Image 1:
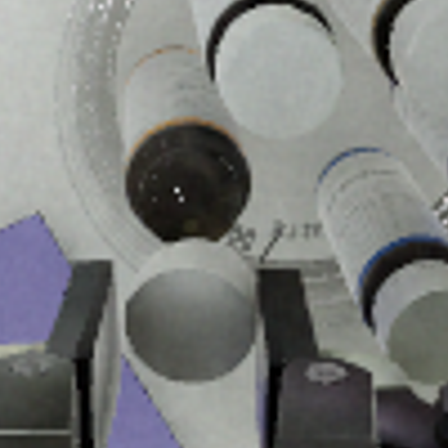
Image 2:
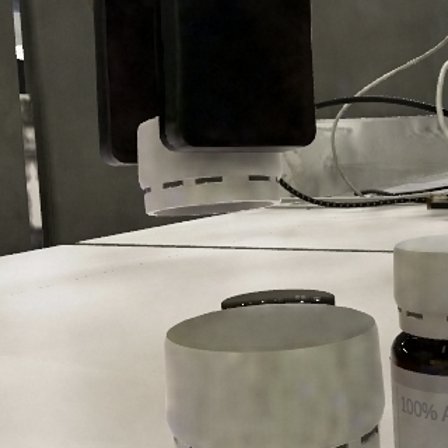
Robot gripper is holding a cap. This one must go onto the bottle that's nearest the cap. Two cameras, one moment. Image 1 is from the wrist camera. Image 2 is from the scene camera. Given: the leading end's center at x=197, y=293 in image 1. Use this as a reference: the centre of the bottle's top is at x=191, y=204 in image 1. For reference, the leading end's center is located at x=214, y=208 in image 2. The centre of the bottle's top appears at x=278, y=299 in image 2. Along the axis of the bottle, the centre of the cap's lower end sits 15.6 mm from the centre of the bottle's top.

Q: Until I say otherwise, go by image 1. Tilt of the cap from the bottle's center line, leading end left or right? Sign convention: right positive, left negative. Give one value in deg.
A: 8.6

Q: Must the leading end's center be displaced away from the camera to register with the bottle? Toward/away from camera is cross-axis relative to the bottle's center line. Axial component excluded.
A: no

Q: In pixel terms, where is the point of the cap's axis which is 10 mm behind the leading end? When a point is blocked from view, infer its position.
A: x=191, y=318

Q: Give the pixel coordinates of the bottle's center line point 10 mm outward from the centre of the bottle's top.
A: x=194, y=226

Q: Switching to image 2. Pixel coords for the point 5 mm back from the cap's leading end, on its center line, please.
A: x=211, y=176

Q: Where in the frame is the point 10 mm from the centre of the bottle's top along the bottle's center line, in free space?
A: x=274, y=237

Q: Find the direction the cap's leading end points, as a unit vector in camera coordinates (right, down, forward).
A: [0.09, 0.99, -0.09]

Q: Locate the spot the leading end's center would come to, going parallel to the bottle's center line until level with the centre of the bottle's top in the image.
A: x=220, y=309

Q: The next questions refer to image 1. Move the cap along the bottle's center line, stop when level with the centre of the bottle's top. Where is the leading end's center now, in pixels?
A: x=192, y=255
